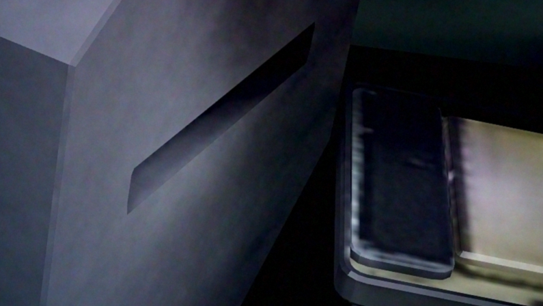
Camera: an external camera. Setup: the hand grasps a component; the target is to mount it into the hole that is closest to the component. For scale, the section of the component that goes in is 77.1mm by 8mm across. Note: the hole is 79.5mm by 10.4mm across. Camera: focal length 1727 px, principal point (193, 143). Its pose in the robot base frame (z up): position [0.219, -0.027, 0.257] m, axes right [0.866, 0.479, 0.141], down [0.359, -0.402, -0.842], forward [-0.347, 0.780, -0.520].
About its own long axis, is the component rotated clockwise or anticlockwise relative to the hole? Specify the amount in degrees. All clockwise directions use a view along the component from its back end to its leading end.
Clockwise, 1°
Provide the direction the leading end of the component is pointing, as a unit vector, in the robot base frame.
[-0.91, -0.41, 0.03]
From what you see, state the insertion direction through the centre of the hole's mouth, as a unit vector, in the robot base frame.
[-1.00, 0.00, 0.00]
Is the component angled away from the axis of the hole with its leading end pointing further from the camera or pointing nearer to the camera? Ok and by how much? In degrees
Nearer, 22°
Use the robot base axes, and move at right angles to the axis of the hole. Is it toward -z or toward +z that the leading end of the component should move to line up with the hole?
+z
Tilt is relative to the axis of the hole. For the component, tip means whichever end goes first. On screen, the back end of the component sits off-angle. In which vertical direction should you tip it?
Down
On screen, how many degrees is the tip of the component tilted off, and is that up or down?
11°, down
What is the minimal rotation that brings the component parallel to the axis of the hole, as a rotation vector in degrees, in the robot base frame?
[0, -2, -24]
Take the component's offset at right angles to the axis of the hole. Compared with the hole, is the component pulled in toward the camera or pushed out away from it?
Pushed out
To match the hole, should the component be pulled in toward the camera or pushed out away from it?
Pulled in
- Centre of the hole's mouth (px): (228, 110)
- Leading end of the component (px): (337, 182)
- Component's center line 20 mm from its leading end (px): (434, 202)
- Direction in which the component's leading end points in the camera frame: [-0.98, -0.19, -0.02]
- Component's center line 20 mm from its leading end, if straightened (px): (428, 220)
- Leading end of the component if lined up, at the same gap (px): (340, 155)
